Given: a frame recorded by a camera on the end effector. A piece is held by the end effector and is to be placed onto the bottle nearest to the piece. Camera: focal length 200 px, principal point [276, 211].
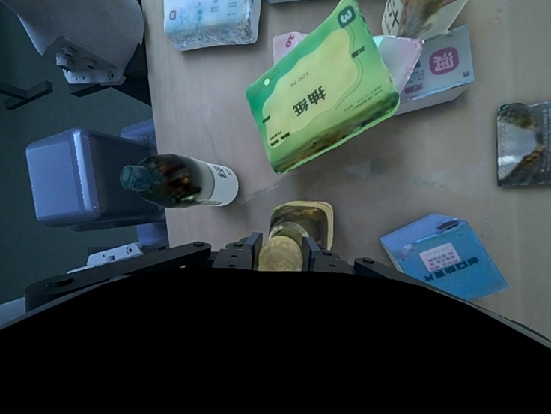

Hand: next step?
Tilt the piece's rear end 13.7° left and 2.7° up in the image, pivoting on its leading end. Shift the piece 1.9 mm right and 4.3 mm up in the image. Then push it straight on.
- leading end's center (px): [280, 255]
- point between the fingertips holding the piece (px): [281, 250]
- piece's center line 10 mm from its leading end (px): [280, 259]
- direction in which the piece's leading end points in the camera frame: [0.06, -0.12, 0.99]
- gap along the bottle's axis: 4.8 mm
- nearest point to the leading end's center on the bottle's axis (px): [283, 249]
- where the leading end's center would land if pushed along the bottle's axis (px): [282, 253]
